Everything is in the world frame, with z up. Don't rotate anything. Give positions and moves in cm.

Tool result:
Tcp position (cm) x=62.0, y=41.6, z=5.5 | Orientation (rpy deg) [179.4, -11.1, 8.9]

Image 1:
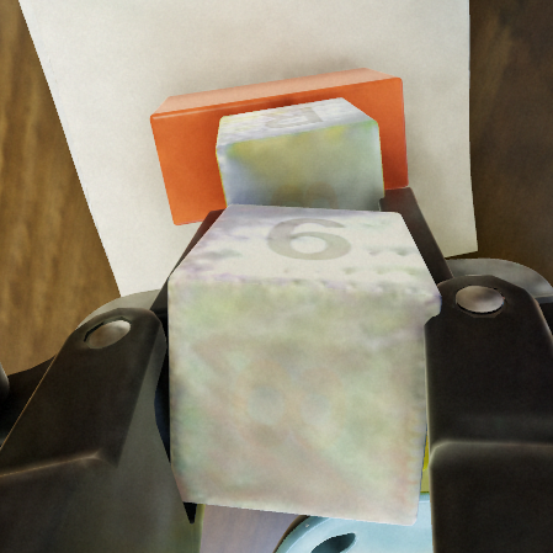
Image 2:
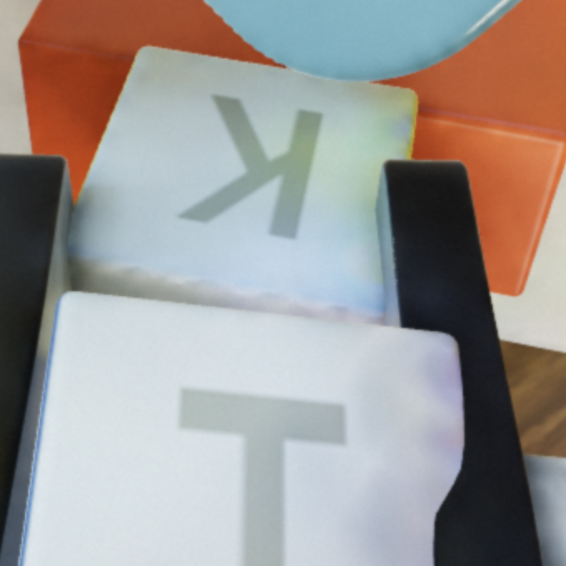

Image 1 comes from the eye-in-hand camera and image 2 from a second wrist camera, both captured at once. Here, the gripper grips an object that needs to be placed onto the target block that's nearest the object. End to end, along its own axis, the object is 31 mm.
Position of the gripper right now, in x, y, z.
x=62.0, y=41.6, z=5.5
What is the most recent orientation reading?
[179.4, -11.1, 8.9]
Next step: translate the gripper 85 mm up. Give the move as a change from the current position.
x=0.0, y=0.0, z=8.5
